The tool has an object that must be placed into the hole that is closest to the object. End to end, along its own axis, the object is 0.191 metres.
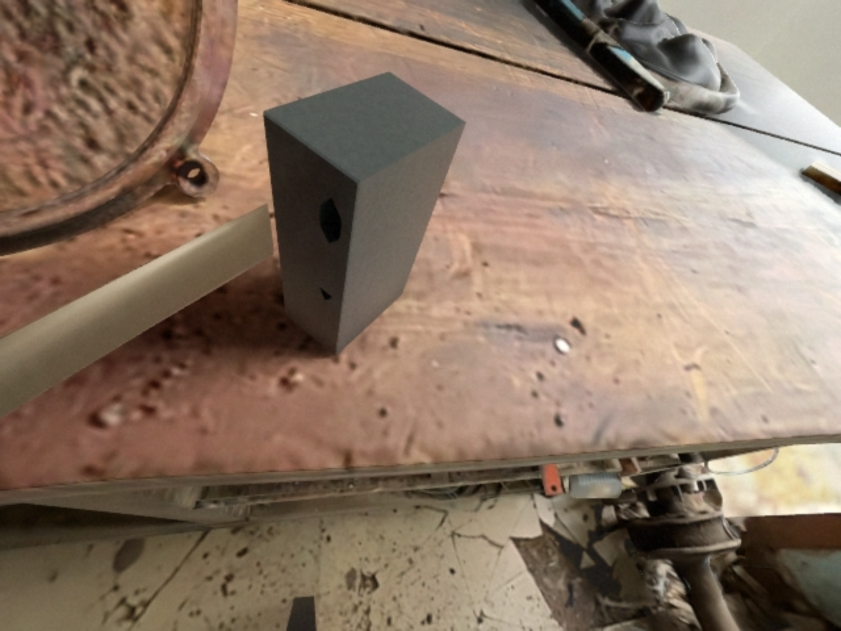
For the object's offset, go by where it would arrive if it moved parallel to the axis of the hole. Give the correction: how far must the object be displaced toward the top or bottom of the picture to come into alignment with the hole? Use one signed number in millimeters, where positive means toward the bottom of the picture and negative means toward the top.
+4.3 mm
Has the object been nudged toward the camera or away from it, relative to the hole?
Toward it
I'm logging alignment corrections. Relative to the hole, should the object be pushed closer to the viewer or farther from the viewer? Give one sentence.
It should be pushed farther from the viewer.
